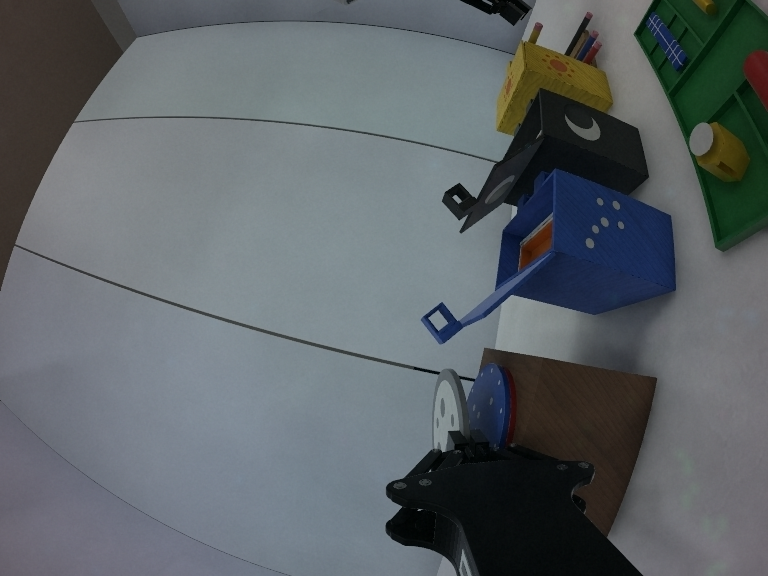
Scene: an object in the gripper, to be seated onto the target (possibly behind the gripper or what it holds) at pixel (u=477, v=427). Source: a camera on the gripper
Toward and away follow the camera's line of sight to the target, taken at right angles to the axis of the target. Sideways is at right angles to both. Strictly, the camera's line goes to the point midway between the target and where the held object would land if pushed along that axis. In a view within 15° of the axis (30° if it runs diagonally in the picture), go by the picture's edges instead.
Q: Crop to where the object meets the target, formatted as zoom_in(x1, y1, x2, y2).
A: zoom_in(330, 280, 610, 560)
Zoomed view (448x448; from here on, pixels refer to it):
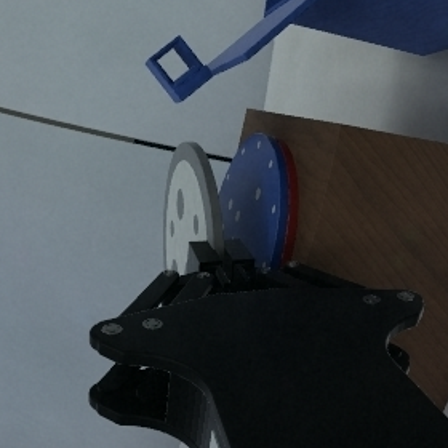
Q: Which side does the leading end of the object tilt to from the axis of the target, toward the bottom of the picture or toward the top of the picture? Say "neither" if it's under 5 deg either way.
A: Up
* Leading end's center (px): (192, 247)
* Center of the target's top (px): (236, 236)
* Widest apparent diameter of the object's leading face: 212 px
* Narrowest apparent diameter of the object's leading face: 53 px
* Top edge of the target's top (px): (253, 133)
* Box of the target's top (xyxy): [202, 133, 278, 340]
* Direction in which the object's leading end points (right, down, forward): [1.00, 0.02, 0.05]
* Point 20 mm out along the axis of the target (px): (192, 228)
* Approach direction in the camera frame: [0.97, 0.22, -0.04]
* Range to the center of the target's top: 24.6 cm
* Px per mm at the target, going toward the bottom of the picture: 2.3
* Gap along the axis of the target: 18.0 mm
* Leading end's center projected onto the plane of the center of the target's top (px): (232, 253)
